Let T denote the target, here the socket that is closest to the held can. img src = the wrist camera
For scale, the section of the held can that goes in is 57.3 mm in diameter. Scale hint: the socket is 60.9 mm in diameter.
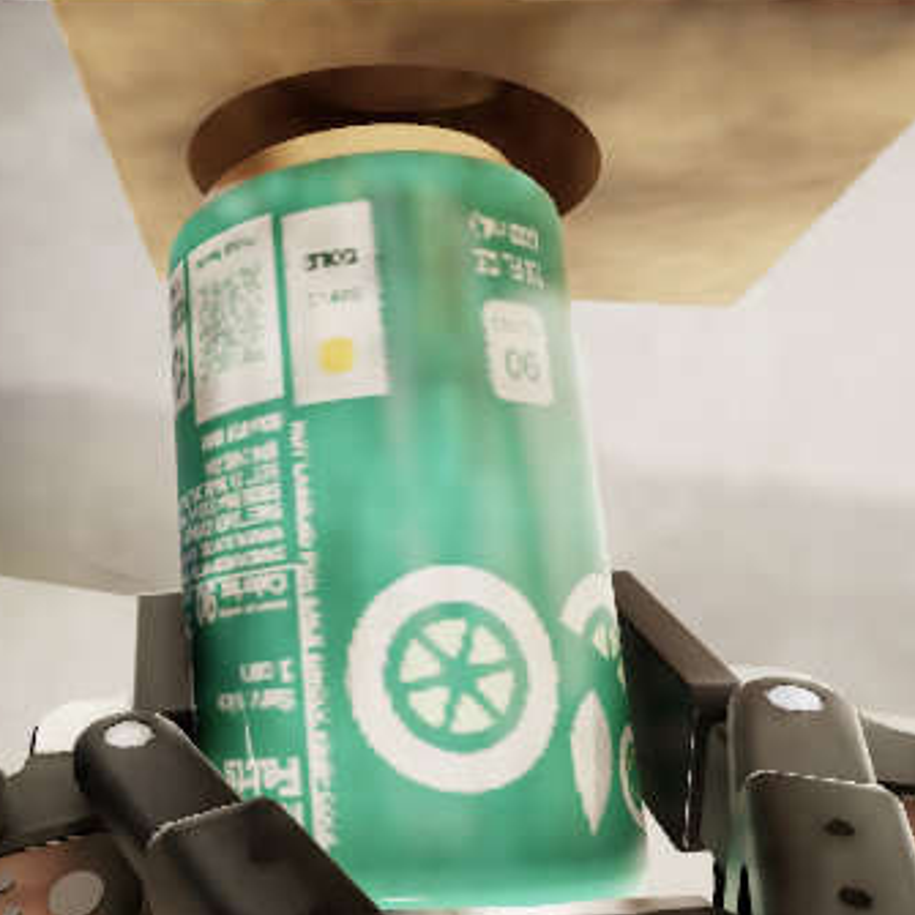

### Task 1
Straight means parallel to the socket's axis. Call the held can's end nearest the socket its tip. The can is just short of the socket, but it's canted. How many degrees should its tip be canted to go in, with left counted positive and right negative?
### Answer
-8°

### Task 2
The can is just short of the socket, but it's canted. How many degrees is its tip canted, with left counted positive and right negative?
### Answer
+8°
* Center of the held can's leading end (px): (354, 201)
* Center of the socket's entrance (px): (387, 175)
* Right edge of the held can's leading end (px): (514, 186)
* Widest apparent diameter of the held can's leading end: 320 px
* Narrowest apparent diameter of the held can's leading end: 141 px
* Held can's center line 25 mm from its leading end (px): (368, 358)
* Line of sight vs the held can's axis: 64°
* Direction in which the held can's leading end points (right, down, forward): [-0.04, -0.97, 0.26]
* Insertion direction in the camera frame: [0.10, -0.97, 0.22]
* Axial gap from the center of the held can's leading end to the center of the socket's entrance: 4.6 mm
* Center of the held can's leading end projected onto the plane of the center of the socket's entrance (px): (356, 174)
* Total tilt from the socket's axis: 8°
